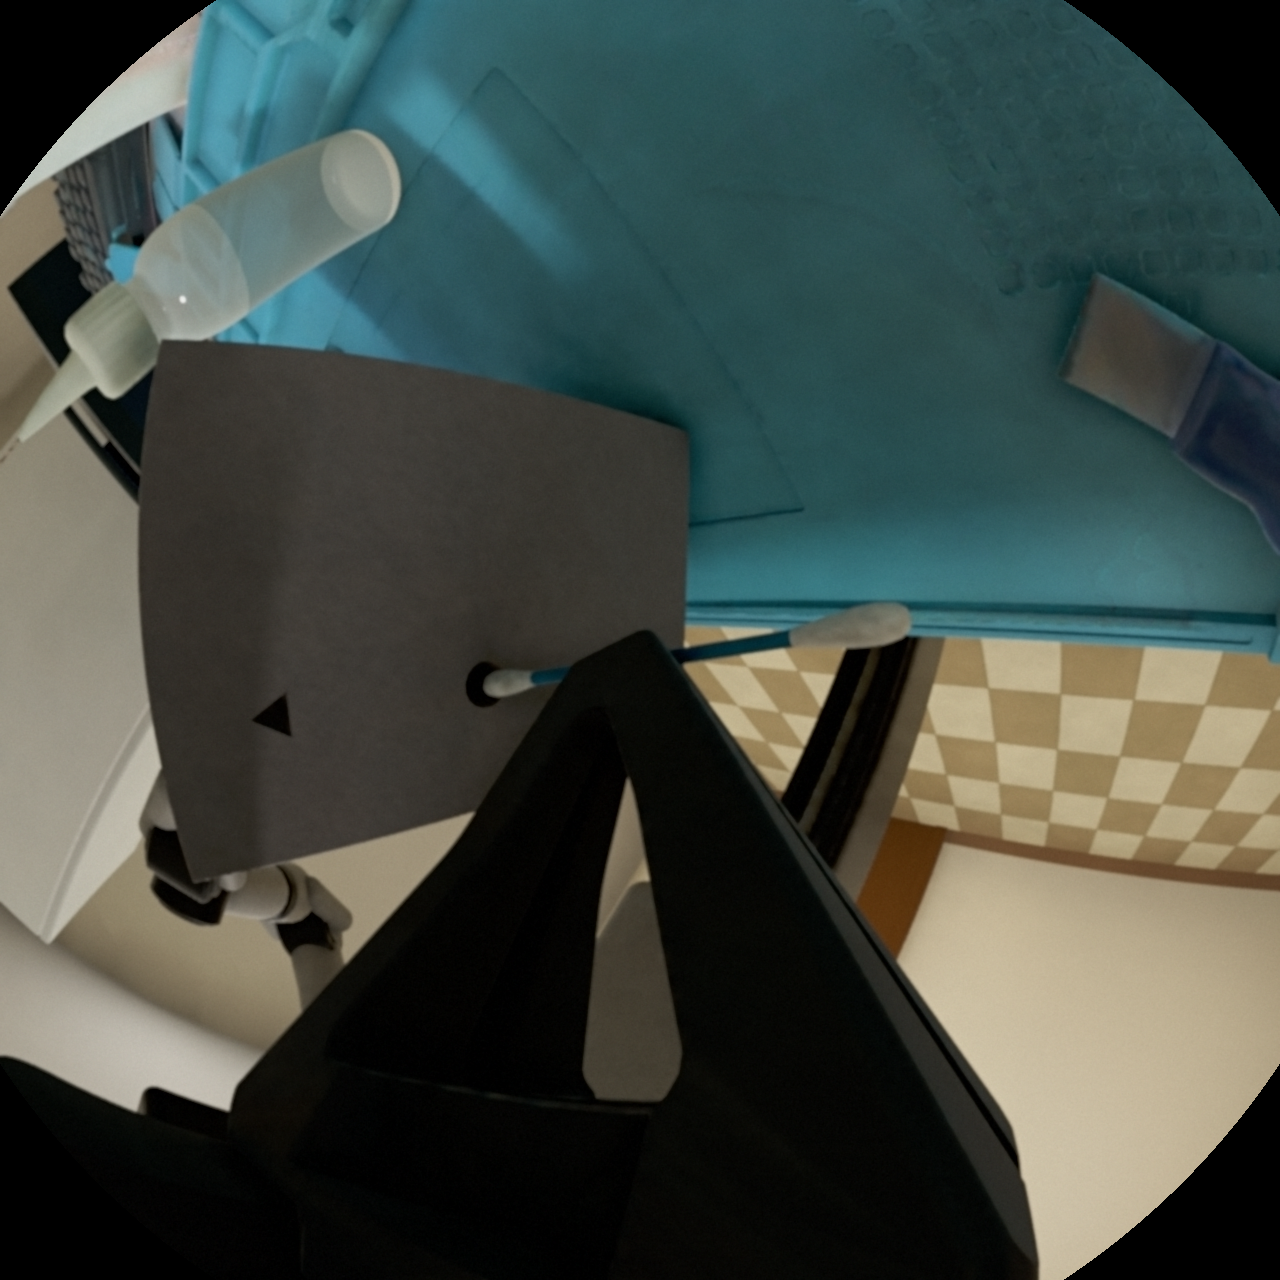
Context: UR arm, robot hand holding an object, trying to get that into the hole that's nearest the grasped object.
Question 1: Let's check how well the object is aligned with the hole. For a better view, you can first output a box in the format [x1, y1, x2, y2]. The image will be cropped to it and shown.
[460, 610, 630, 780]
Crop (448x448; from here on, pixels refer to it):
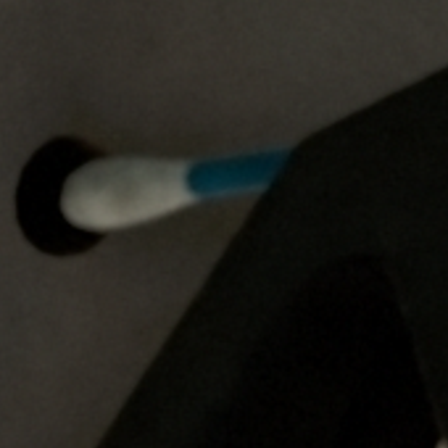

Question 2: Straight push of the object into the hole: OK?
No. Swing the object's tail end 16° down in the image, pivoting on its leading end. Then push it straight in.
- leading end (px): [72, 198]
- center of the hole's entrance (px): [68, 197]
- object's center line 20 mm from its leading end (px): [253, 172]
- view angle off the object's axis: 35°
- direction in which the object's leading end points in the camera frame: [-0.78, 0.15, 0.61]

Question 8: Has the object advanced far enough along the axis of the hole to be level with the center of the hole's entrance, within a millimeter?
yes
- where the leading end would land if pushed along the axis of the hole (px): [71, 198]
